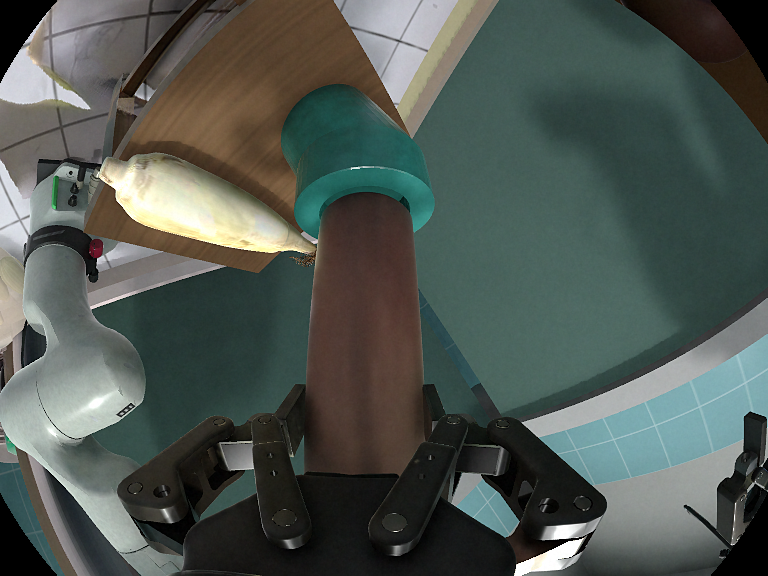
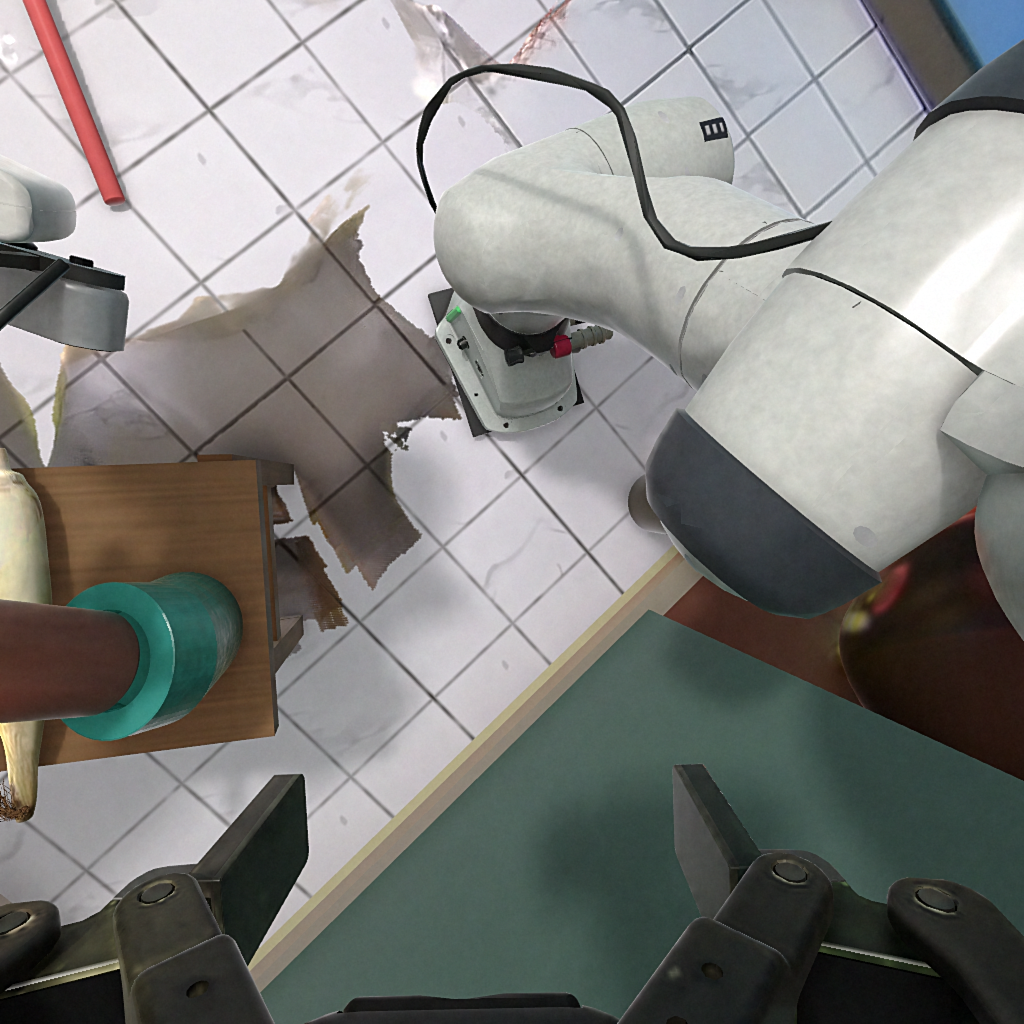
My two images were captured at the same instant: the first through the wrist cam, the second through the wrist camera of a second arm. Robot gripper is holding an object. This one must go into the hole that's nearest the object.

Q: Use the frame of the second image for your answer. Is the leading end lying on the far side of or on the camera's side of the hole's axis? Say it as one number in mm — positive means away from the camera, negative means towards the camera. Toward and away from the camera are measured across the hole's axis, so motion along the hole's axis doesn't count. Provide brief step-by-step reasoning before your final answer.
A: The second image: leading end at (99, 662), hole at (106, 660)
The first image: leading end at (366, 221), hole at (364, 214)
Let g be the gap along the axis, d the offset away from the second image's camera, and s the offset downward in the second image
s ≈ 0.7 mm
In the second image it looks 3.9 mm out along the axis: 0.71 g + 0.7 d = 3.9
In the first image it looks 0.7 mm across the axis (right is positive): -0.87 d + 0.5 s = 0.7
Solving: g = 5.9 mm, d = -0.4 mm
Answer: -0.4

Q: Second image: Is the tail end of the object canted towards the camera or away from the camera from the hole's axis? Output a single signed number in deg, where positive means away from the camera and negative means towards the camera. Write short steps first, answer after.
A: If it were straight, the object would be seen about 46° from end-on
It's seen about 47° from end-on
Its tail end leans 47 - 46 = 1° away from the camera, so its leading end points towards the camera
Answer: 1
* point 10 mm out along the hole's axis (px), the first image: (365, 226)
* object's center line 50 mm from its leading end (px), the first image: (365, 285)
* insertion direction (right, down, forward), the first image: [-0.09, -0.94, 0.33]
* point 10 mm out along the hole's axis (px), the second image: (93, 662)
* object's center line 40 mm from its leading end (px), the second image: (37, 661)
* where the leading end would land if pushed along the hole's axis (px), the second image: (107, 661)
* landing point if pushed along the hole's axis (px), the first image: (365, 214)

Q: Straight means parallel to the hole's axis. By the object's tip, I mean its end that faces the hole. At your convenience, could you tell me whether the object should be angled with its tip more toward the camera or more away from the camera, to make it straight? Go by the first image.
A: Toward

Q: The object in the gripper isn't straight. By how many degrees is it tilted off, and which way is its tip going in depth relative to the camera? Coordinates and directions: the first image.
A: 7°, tip away from the camera
